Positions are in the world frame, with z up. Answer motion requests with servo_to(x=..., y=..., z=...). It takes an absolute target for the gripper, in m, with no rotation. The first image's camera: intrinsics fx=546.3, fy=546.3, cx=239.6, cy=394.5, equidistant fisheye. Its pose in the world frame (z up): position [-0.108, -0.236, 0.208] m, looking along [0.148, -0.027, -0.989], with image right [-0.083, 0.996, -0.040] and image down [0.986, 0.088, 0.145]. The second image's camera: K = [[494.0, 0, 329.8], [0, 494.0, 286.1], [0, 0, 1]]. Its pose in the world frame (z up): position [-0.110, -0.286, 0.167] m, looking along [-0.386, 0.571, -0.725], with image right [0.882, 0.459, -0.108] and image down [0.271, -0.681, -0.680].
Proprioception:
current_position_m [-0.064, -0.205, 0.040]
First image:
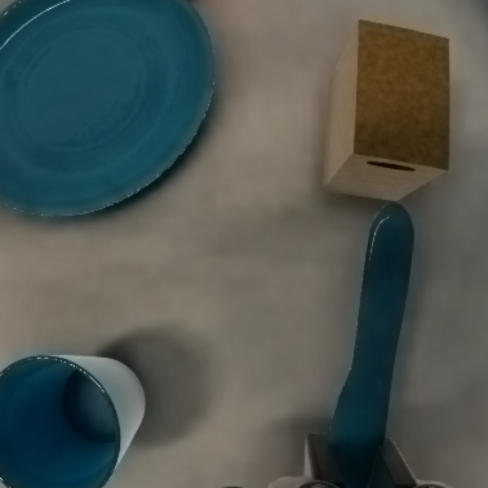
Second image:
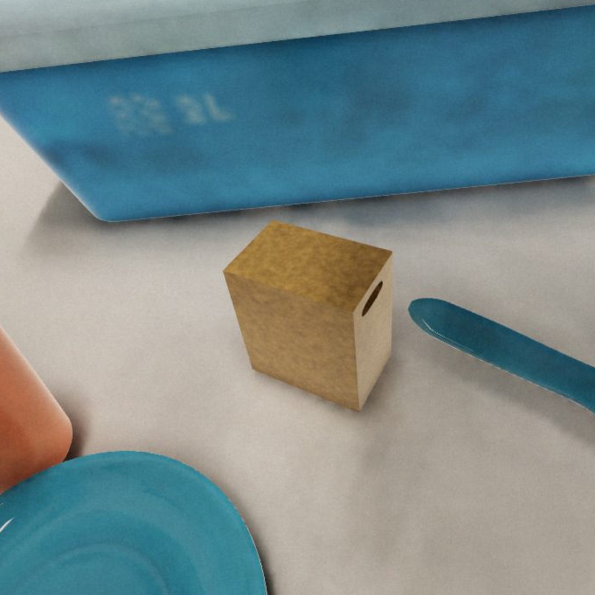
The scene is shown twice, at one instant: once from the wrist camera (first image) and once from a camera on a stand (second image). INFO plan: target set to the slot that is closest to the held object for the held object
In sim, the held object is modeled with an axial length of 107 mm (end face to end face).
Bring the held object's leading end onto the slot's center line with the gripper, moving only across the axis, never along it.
servo_to(x=-0.064, y=-0.207, z=0.040)

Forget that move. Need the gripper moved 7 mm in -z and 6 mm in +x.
servo_to(x=-0.058, y=-0.205, z=0.033)
